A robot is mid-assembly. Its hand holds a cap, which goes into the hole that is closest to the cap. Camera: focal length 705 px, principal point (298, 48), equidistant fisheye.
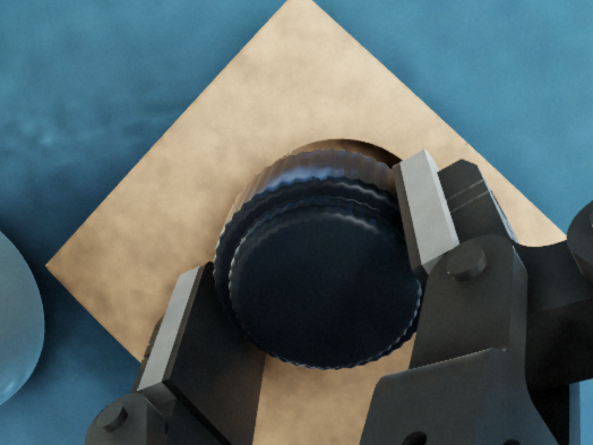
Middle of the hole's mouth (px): (339, 238)
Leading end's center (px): (329, 244)
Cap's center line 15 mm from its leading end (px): (324, 282)
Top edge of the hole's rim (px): (339, 138)
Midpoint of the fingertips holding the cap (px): (325, 266)
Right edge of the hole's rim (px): (439, 237)
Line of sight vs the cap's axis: 28°
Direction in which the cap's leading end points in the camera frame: [0.09, -0.21, 0.97]
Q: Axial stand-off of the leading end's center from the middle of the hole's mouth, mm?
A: Can't tell exactly from nearly end-on: roughly 4 to 20 mm. A look from the side would help.
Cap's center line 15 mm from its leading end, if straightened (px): (325, 258)
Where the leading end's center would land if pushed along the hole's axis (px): (330, 237)
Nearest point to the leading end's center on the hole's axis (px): (338, 245)
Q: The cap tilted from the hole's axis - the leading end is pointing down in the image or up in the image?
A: Up
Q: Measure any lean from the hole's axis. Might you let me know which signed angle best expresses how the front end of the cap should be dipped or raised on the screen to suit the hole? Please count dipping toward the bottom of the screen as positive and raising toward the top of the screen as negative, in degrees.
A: +18°
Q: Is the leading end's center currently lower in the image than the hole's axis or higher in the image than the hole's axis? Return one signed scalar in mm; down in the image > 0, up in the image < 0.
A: -0.3
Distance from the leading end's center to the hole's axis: 1.8 mm
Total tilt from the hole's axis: 18°
